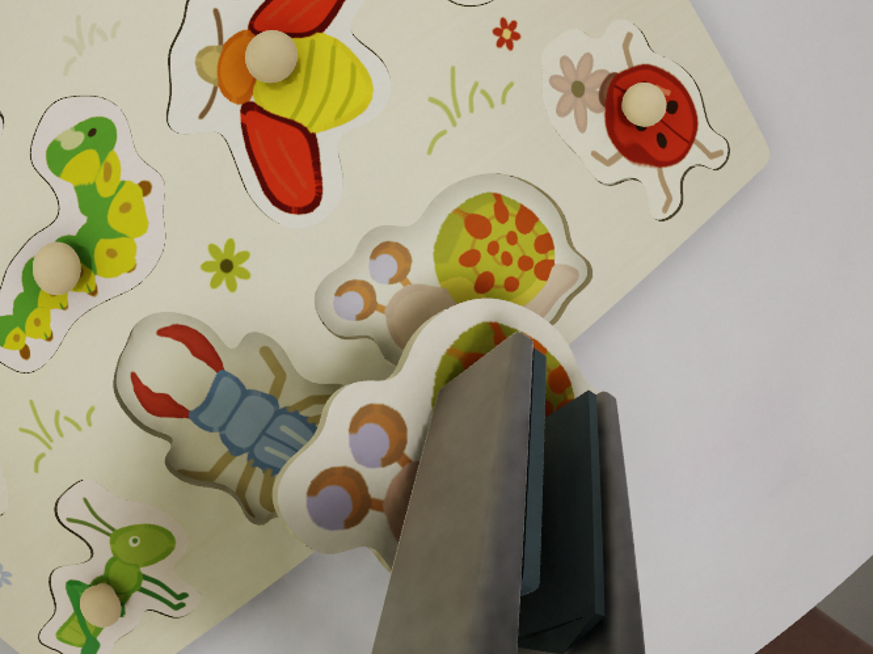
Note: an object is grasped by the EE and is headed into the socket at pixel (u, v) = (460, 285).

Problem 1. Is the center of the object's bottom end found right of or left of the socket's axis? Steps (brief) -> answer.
Leading end at (460,450), socket at (460,285)
Gap along the axis ≈ 48.0 mm
Pushed straight in, it lands at (410,376)
Its miss has a component of 52.4 px left
Scale that way ≈ 3.73 px/mm
Offset = 52.4 / 3.73 = 14.0 mm
Answer: left
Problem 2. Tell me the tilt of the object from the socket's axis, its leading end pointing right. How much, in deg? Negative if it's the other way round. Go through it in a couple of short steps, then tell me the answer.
Leading end at (460,450)
10 mm back along its center line: (489,449)
If it were straight, that would be at (476,473)
The difference has a component of 16.2 px right
At about 5.4 px/mm, that's 16.2 / 5.4 = 3.0 mm
Its tail end leans asin(3.0 / 10) = 17° that way, so its leading end points left
Answer: -17
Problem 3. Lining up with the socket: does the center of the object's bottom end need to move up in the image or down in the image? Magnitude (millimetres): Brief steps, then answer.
Leading end at (460,450), socket at (460,285)
Gap along the axis ≈ 48.0 mm
Pushed straight in, it lands at (410,376)
Its miss has a component of 86.1 px down in the image
Scale that way ≈ 3.7 px/mm
Offset = 86.1 / 3.7 = 23.3 mm
Answer: up, 23.3 mm
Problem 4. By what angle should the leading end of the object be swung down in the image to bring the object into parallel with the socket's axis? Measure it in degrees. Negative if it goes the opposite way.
-22
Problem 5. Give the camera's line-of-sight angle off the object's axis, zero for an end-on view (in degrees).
31 degrees
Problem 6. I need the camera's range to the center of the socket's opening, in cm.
16.2 cm
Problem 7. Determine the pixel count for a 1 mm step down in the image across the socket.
3.8
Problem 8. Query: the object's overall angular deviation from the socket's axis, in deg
29 degrees
